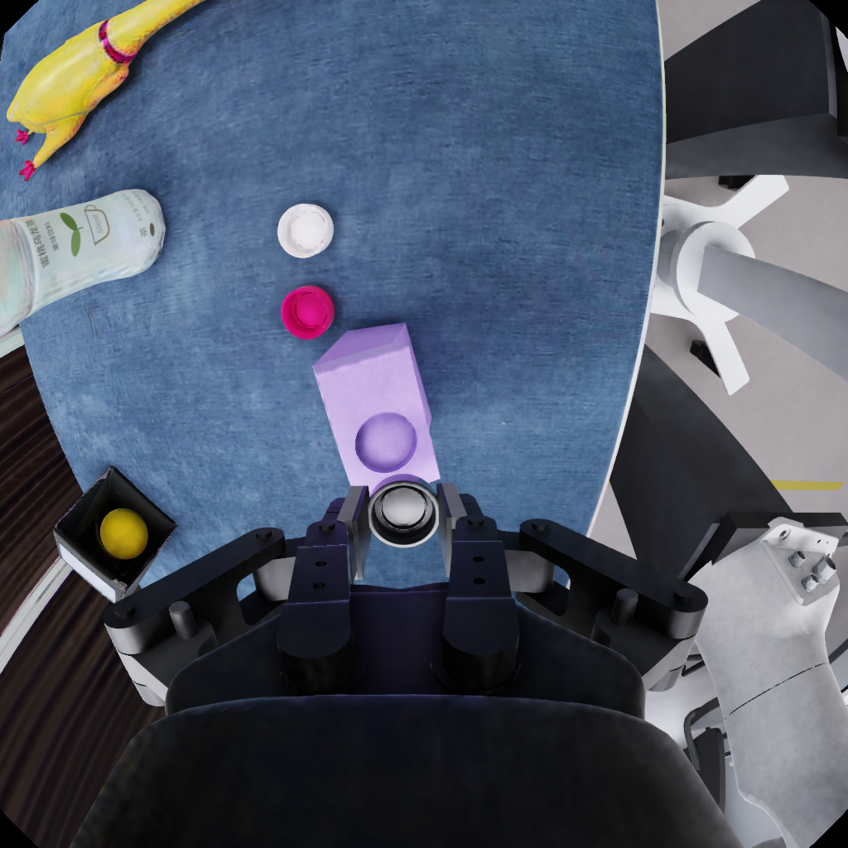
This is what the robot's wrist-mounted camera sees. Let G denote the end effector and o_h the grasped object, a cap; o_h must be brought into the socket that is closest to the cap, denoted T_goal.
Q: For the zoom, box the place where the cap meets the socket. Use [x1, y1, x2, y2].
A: [290, 370, 490, 570]
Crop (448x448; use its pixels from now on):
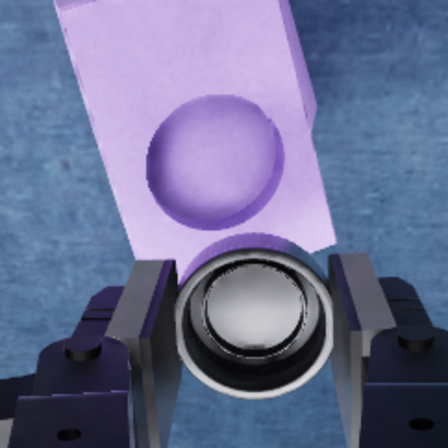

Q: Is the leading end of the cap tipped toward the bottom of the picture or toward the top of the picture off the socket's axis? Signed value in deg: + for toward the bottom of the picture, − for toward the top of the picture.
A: 5

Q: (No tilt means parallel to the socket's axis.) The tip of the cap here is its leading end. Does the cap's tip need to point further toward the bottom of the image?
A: No

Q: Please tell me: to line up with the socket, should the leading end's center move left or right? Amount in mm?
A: 0.6 mm right

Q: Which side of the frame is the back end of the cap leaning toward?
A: Left

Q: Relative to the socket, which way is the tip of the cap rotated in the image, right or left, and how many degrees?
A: Right, 16 degrees

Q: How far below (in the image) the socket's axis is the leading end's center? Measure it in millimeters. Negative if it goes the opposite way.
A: 17.9
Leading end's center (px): (254, 304)
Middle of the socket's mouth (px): (216, 164)
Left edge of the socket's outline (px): (145, 171)
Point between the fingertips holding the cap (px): (253, 321)
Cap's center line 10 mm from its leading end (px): (254, 326)
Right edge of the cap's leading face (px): (332, 301)
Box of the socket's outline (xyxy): [146, 94, 284, 230]
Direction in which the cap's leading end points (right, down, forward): [-0.05, -0.18, 0.98]
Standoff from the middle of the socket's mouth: 29.9 mm
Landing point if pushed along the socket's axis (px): (216, 243)
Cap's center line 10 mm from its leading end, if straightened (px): (269, 329)
